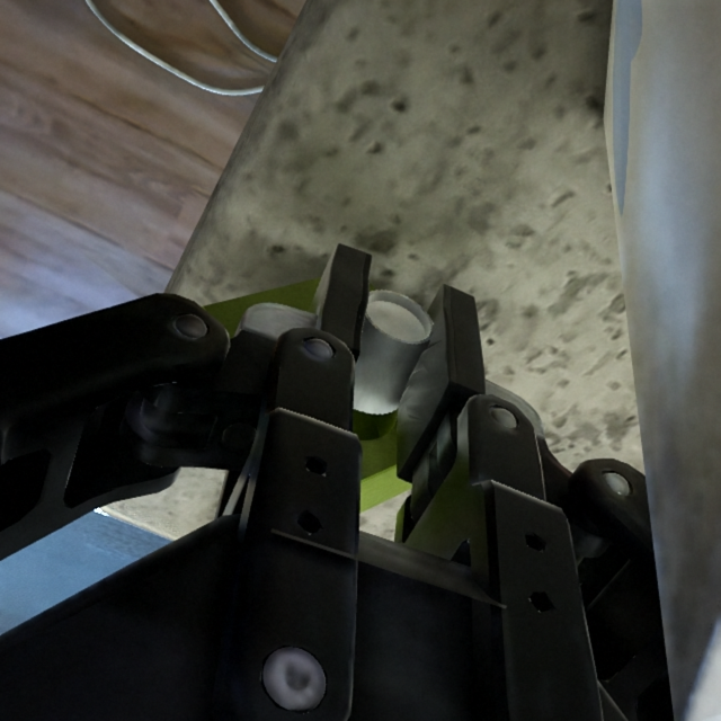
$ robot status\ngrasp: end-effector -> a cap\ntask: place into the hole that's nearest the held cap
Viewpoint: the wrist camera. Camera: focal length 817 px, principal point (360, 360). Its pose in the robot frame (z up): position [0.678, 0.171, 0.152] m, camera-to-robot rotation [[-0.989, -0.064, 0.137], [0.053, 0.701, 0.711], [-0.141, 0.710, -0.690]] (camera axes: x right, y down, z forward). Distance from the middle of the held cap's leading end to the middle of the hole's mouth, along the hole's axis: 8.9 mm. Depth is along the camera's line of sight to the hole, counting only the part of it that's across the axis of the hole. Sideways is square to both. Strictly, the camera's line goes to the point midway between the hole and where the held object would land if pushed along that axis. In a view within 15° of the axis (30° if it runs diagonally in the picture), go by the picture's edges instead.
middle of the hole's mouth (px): (352, 400)
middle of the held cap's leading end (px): (361, 382)
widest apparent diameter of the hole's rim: 97 px
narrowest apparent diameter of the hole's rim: 71 px
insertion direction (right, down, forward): [-0.34, 0.62, 0.71]
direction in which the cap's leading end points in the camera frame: [-0.37, 0.70, 0.62]
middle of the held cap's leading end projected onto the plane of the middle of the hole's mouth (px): (346, 407)
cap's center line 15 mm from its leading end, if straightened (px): (389, 333)
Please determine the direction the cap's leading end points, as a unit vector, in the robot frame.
[0.40, 0.91, 0.12]
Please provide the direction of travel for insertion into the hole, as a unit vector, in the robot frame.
[0.40, 0.92, 0.00]
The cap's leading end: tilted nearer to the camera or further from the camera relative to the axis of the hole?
nearer
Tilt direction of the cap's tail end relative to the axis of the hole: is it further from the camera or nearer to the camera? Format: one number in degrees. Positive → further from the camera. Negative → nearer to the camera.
7
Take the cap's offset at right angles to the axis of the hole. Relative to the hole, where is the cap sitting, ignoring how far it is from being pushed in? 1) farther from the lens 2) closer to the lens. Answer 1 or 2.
2
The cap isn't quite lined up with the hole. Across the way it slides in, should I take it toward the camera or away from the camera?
away
